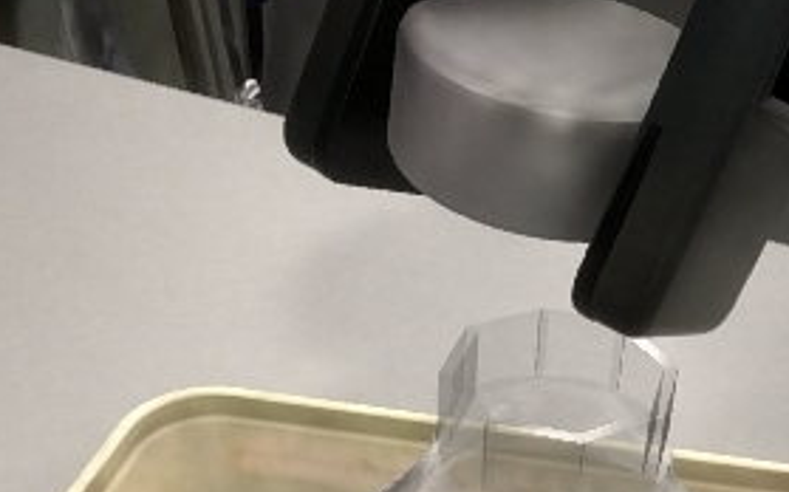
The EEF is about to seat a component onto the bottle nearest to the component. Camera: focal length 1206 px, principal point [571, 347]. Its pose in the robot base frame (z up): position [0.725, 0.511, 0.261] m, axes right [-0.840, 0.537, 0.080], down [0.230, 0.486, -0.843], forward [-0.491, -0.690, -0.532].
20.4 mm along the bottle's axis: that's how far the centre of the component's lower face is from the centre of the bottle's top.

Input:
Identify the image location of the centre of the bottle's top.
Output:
[561, 369]
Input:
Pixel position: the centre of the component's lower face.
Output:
[545, 163]
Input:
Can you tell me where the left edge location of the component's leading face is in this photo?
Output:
[387, 136]
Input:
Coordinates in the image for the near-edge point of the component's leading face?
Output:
[535, 244]
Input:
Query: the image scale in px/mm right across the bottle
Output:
10.0
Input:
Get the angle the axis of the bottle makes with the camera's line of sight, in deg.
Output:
57
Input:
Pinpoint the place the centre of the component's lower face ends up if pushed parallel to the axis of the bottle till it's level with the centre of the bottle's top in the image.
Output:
[531, 347]
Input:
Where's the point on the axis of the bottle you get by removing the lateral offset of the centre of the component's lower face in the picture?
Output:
[578, 183]
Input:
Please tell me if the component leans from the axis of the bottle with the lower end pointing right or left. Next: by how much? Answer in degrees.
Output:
6 deg left
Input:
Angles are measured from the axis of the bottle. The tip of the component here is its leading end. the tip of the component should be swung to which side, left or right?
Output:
right
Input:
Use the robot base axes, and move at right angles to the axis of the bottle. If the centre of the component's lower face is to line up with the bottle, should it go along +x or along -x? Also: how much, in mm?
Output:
0.5 mm -x
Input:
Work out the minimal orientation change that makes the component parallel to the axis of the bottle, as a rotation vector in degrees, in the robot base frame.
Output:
[6, 3, 0]
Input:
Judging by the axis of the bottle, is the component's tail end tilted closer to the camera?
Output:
yes
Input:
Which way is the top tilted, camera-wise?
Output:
Toward the camera.
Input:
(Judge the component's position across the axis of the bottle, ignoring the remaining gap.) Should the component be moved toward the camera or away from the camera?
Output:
toward the camera
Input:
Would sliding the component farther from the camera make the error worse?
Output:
Yes
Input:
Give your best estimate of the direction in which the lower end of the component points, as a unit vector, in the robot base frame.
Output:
[0.05, -0.10, -0.99]
